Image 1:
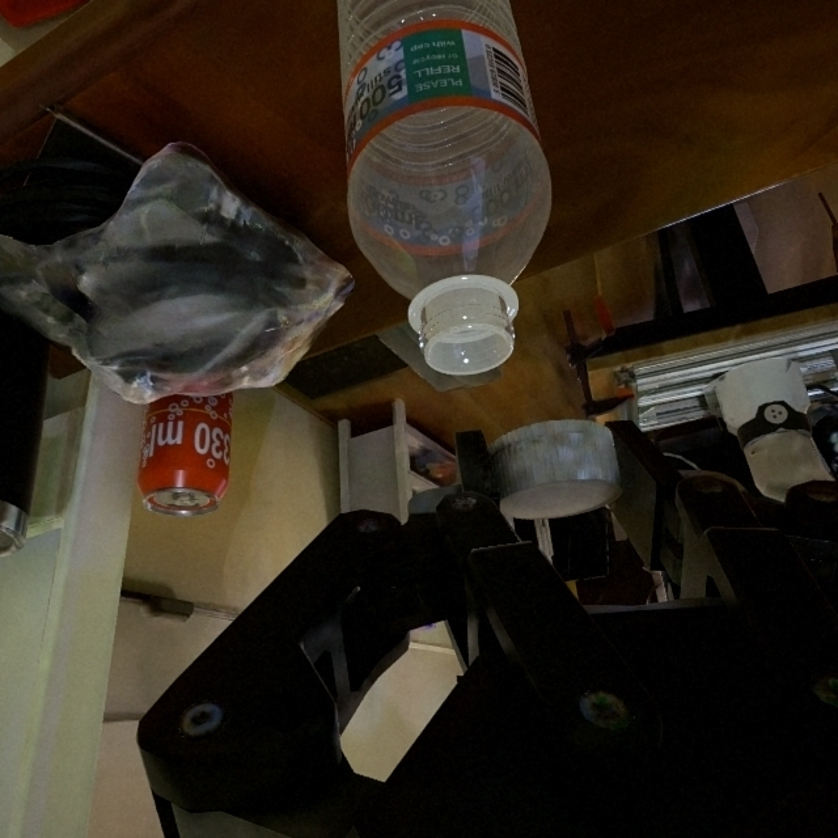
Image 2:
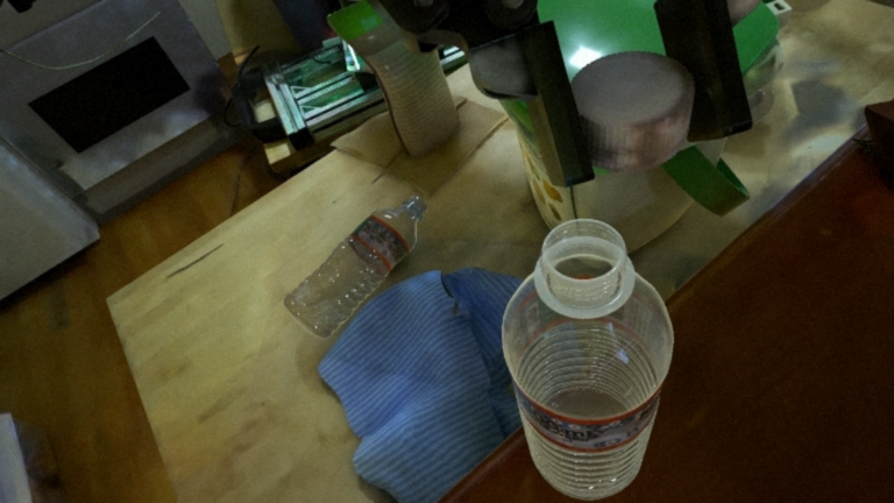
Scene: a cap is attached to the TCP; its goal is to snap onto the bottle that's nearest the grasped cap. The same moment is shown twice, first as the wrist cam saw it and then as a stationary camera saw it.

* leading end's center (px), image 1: (548, 444)
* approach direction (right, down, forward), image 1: [-0.08, -0.89, 0.44]
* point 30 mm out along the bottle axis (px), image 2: (582, 182)
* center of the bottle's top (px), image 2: (583, 249)
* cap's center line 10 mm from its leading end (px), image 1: (555, 483)
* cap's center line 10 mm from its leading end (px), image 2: (628, 101)
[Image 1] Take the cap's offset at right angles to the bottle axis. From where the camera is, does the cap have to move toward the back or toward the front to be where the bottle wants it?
back
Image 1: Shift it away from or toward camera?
Away
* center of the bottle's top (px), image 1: (468, 352)
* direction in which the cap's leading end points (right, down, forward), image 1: [-0.08, -0.90, 0.43]
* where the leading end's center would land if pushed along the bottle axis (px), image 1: (527, 329)
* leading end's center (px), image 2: (625, 131)
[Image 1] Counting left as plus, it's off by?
-16.7 mm
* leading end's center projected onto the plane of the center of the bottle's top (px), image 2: (619, 213)
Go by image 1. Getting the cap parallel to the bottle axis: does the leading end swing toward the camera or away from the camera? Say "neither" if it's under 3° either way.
neither
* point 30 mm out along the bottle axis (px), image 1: (482, 450)
